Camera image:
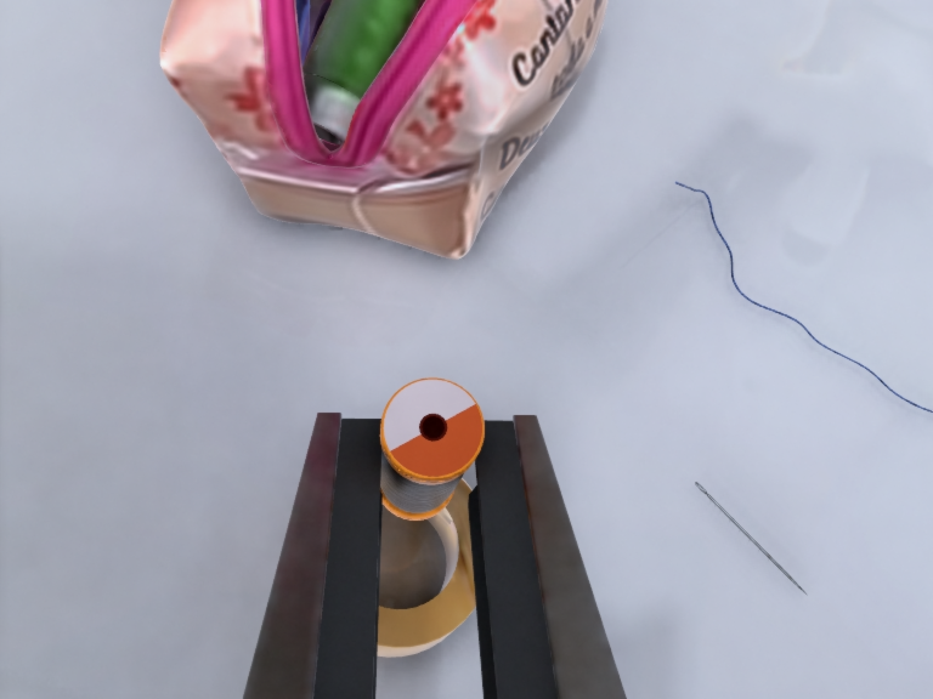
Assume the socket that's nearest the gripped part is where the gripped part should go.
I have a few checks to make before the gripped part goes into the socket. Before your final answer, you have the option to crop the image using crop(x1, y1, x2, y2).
crop(200, 250, 610, 660)
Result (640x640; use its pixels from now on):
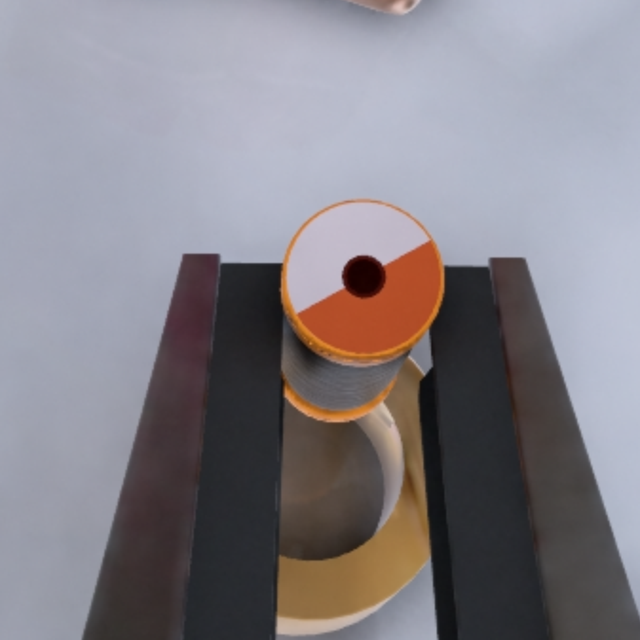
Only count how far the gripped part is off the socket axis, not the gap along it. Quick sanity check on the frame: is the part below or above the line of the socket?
Above
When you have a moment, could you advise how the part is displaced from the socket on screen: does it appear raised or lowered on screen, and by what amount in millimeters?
Raised, 12 mm
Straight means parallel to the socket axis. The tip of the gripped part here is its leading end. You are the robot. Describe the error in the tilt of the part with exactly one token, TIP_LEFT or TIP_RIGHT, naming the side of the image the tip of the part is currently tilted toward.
TIP_RIGHT
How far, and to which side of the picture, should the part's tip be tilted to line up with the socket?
3° to the left
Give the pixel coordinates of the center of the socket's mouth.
(308, 460)
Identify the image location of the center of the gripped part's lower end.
(335, 360)
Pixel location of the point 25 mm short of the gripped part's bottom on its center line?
(346, 330)
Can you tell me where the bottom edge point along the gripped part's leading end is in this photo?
(334, 422)
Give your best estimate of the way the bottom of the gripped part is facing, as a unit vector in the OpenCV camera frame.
[-0.10, 0.28, 0.96]
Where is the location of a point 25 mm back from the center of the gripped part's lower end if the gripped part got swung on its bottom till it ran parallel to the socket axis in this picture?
(357, 311)
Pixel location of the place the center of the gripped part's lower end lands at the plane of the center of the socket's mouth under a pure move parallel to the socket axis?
(328, 377)
